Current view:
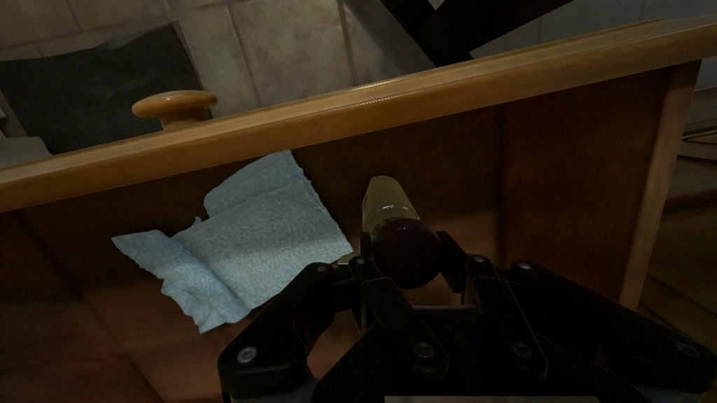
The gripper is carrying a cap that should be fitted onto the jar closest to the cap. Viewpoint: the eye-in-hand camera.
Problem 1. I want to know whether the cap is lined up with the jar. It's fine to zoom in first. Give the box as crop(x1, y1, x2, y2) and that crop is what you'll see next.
crop(340, 180, 460, 300)
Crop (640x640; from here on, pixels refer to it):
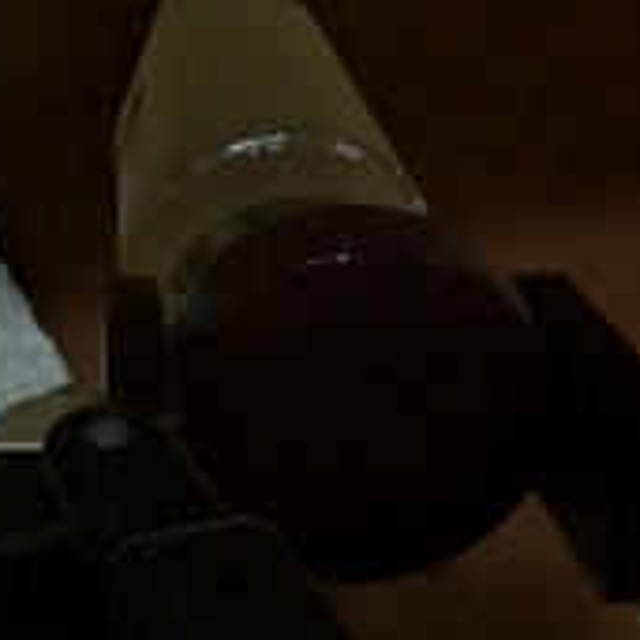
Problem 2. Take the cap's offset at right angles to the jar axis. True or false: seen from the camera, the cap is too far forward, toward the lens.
False
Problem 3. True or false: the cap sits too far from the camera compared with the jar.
True
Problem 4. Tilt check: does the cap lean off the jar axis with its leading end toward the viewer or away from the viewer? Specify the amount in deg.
toward, 1°
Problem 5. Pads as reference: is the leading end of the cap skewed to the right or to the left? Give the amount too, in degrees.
left, 1°
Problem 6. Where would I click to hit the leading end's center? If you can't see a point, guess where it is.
(341, 370)
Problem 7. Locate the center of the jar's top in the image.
(296, 323)
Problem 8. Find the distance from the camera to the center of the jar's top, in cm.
16.7 cm
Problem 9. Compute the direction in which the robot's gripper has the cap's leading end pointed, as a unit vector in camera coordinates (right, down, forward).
[-0.01, -0.37, 0.93]
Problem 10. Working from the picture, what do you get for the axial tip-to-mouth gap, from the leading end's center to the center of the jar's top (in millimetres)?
7 mm
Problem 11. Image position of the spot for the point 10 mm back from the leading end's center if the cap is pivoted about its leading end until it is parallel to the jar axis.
(358, 417)
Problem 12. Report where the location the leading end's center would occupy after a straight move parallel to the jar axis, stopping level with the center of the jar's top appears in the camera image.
(331, 341)
